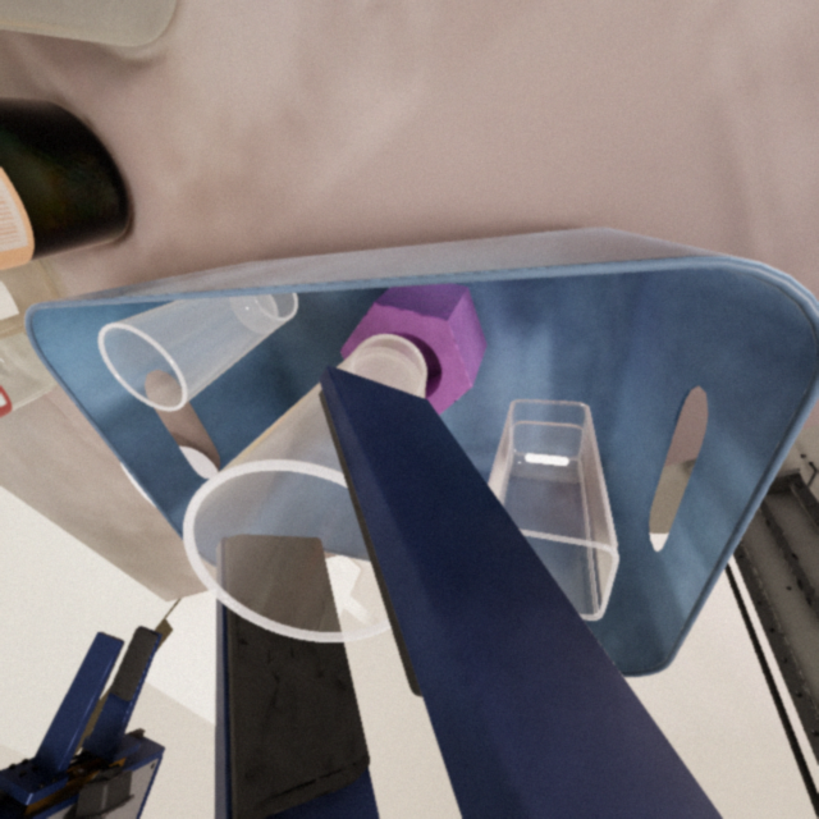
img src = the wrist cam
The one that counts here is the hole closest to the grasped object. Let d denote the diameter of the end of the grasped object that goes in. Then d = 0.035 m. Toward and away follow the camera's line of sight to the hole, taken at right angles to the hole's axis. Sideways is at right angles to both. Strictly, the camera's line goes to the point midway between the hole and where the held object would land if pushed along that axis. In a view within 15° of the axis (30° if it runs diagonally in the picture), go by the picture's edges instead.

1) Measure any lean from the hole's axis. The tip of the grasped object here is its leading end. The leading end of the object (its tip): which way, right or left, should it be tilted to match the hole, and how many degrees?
Right, 5°
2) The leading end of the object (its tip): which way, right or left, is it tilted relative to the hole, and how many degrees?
Left, 5°
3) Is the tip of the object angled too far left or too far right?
Too far left
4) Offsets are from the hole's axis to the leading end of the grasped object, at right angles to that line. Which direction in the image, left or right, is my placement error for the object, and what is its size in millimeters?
Left, 4.8 mm
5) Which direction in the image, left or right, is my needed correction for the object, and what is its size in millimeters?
Right, 4.8 mm
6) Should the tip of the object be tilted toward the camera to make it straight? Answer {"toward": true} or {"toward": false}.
{"toward": true}
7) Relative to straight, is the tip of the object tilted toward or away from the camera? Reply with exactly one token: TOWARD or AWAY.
AWAY
